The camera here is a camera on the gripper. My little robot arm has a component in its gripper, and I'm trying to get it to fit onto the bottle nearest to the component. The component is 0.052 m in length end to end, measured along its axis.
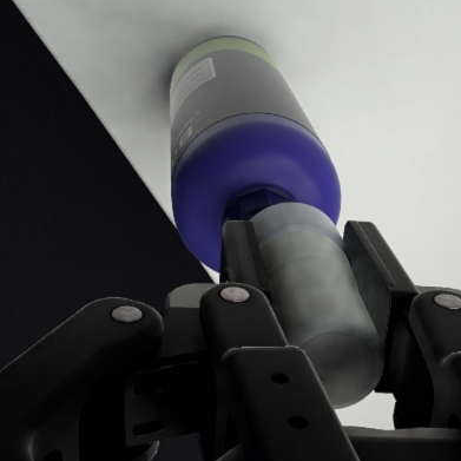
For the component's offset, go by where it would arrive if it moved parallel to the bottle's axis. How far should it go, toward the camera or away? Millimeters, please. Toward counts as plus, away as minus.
-3.4 mm

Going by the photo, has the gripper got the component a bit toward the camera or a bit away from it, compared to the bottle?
A bit toward the camera, 3.4 mm.

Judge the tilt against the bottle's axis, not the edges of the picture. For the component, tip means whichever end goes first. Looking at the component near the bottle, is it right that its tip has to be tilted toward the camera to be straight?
Yes

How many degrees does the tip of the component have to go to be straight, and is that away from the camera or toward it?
3°, toward the camera
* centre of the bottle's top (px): (266, 238)
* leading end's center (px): (288, 250)
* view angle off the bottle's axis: 27 degrees
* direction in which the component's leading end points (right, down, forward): [0.00, -0.32, 0.95]
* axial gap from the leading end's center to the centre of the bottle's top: 1.54 cm
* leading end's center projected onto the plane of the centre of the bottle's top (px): (279, 222)
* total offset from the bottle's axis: 0.56 cm
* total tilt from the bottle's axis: 3 degrees
